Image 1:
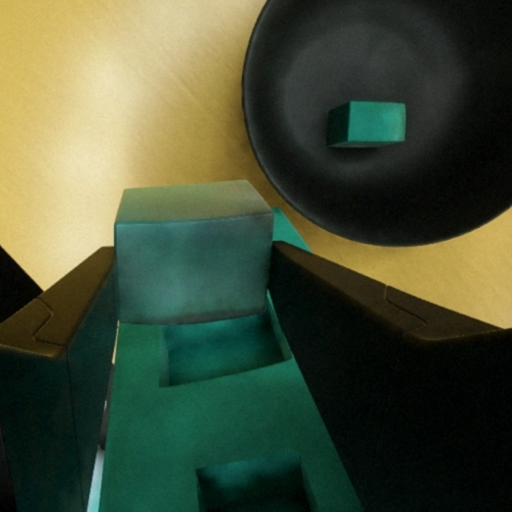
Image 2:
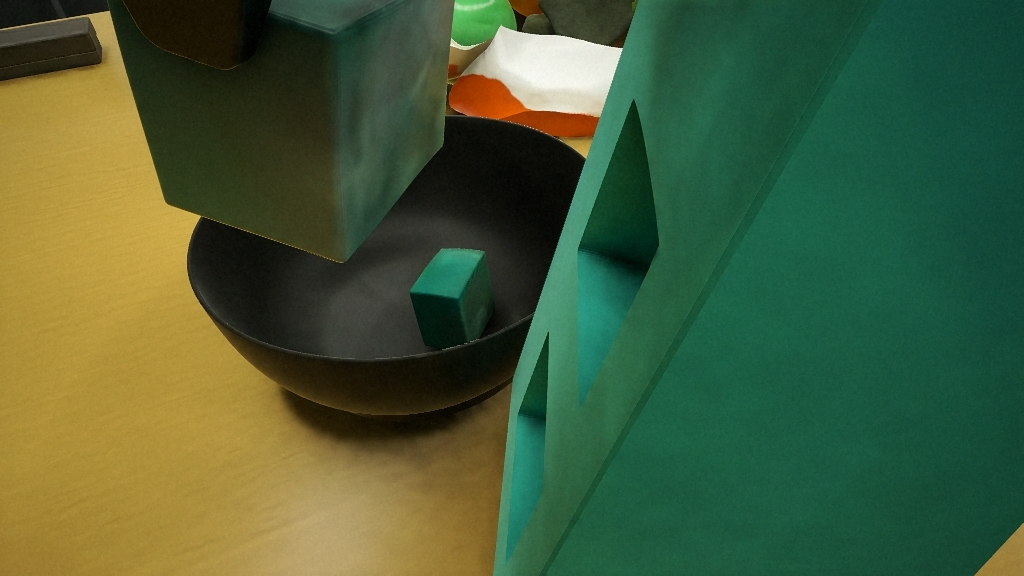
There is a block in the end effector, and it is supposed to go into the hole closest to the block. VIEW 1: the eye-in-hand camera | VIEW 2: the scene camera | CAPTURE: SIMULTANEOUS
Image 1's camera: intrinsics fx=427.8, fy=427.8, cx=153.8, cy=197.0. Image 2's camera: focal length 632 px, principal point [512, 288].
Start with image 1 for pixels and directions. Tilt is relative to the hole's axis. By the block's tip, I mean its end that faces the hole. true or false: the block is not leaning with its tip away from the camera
true
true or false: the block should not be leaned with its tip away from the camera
false
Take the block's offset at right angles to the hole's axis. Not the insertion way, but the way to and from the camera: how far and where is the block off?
21.1 mm too close to the camera
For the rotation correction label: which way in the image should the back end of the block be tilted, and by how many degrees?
Left, 12°
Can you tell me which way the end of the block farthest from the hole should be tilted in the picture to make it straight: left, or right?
Left
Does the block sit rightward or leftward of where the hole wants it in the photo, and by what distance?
Leftward, 6.4 mm
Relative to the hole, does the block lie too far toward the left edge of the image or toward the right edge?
It lies too far toward the left edge.
